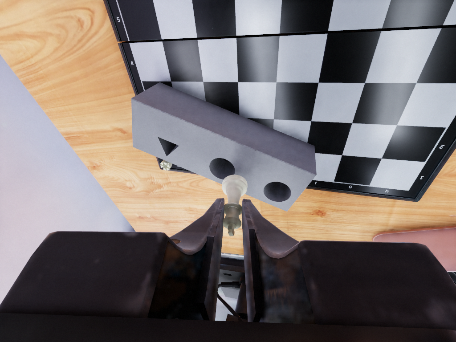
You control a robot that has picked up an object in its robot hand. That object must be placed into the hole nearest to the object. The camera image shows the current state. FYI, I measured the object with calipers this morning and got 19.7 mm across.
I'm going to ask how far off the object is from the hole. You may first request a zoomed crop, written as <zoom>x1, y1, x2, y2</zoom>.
<zoom>160, 130, 300, 270</zoom>
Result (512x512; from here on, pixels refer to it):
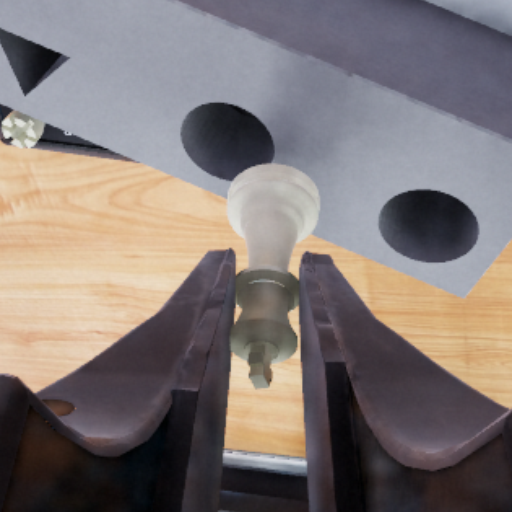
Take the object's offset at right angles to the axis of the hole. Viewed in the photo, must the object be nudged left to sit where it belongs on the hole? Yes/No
Yes
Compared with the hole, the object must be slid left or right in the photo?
Left
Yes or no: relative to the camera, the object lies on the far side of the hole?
No
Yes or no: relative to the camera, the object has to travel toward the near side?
No
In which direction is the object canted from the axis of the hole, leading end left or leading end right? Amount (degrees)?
Left, 10.8°
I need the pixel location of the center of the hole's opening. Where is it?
[226, 143]
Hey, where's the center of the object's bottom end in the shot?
[273, 197]
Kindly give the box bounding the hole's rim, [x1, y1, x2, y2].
[180, 102, 274, 181]
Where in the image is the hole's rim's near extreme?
[241, 107]
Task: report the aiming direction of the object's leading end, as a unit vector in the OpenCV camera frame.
[0.08, -0.63, 0.77]
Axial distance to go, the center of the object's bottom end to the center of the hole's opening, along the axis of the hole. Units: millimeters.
17.4 mm
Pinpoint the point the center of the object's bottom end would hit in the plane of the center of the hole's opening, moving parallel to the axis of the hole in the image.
[292, 148]
